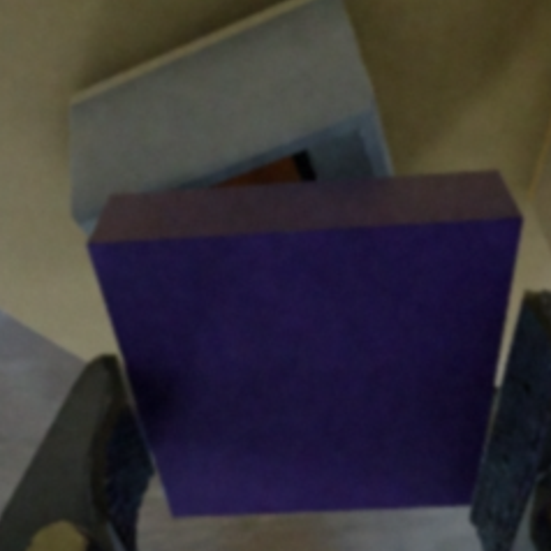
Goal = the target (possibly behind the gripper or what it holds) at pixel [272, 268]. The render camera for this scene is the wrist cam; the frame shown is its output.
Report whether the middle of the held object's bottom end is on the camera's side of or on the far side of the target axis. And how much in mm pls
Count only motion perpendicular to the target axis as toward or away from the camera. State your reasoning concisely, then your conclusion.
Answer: Leading end at (312,341), target at (272,268)
Gap along the axis ≈ 18.0 mm
Pushed straight on, it lands at (298,273)
Its miss has a component of 9.7 px away from the camera
Scale that way ≈ 3.16 px/mm
Offset = 9.7 / 3.16 = 3.1 mm
Answer: 3.1 mm to the far side
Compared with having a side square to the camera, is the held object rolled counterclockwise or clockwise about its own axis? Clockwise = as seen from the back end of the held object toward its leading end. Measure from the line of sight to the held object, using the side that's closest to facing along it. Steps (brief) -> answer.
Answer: Across its leading end, its midline runs from (151,349) to (477,332)
Square to the camera, that would run from (150,343) to (476,339)
So it's rolled about 3° counterclockwise
Answer: Counterclockwise
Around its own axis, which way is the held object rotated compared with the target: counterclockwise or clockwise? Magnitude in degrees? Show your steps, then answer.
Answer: Across its leading end, its midline runs from (151,349) to (477,332)
Matched to the target, that would run from (166,383) to (476,294)
So it's rolled about 16° clockwise
Answer: 16° clockwise
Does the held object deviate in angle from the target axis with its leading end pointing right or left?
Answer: Right
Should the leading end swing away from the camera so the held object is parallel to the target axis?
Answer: No
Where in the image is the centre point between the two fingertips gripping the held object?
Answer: (313,347)
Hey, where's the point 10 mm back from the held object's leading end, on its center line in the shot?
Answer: (312,372)
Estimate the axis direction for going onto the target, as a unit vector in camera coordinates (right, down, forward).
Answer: [-0.16, -0.88, 0.45]
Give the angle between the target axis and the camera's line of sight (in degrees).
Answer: 49
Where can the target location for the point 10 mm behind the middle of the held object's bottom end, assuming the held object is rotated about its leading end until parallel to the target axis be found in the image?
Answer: (321,383)
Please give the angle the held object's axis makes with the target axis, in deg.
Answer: 21
